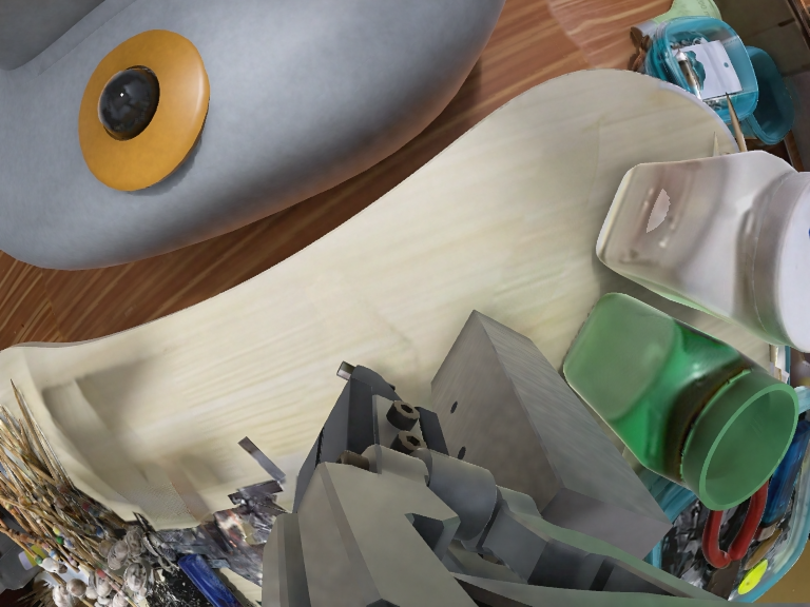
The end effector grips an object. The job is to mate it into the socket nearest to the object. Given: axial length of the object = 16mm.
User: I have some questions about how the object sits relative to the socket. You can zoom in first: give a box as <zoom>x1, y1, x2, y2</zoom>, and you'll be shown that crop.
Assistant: <zoom>290, 300, 520, 530</zoom>
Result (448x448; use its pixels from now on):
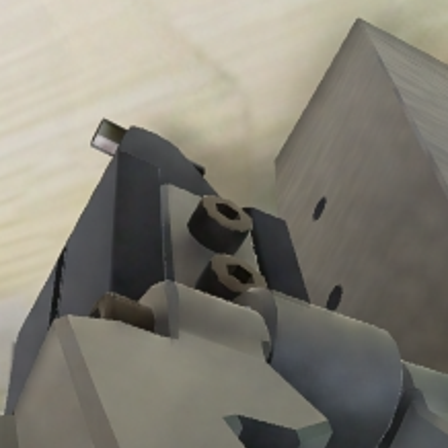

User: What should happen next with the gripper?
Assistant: Tilt the object's rear end 4 degrees to the far side, pivoting on its leading end. Shift the object 7.8 mm toward the bottom of the picture and 4.0 mm to the far side. Then push it straight in.
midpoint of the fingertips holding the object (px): (144, 139)
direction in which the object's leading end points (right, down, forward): [0.88, 0.46, 0.14]
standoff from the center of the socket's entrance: 28.0 mm
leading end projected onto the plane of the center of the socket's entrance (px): (363, 257)
